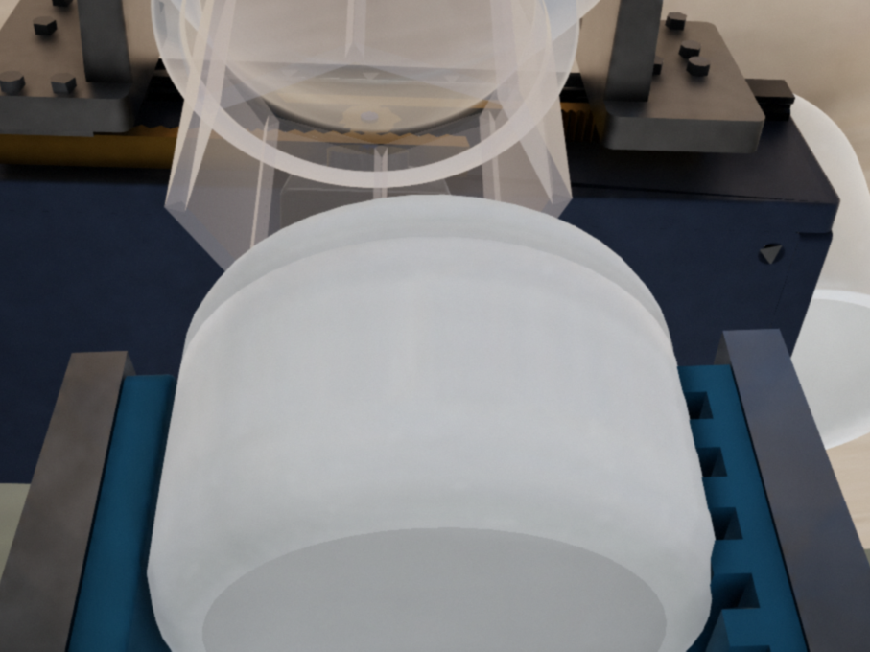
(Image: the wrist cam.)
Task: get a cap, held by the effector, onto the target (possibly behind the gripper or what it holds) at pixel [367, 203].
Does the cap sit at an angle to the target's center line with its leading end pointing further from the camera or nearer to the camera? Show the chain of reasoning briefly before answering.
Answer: If it were straight, the cap would be seen about 55° from end-on
It's seen about 51° from end-on
Its rear end leans 55 - 51 = 4° nearer to the camera, so its leading end points further from the camera
=> Further
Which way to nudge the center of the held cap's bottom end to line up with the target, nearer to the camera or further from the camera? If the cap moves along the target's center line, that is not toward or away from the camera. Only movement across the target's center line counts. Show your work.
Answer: Leading end at (426, 346), target at (367, 203)
Gap along the axis ≈ 6.3 mm
Pushed straight on, it lands at (425, 276)
Its miss has a component of 71.5 px further from the camera
Scale that way ≈ 9.09 px/mm
Offset = 71.5 / 9.09 = 7.9 mm
=> Nearer
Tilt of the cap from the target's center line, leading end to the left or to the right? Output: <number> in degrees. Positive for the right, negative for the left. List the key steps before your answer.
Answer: Leading end at (426, 346)
20 mm back along its center line: (433, 615)
If it were straight, that would be at (429, 626)
The difference has a component of 3.3 px to the right
At about 17.15 px/mm, that's 3.3 / 17.15 = 0.2 mm
Its rear end leans asin(0.2 / 20) = 1° that way, so its leading end points to the left
=> -1
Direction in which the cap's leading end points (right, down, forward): [-0.02, -0.74, 0.68]
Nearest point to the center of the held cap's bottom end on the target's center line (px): (364, 276)
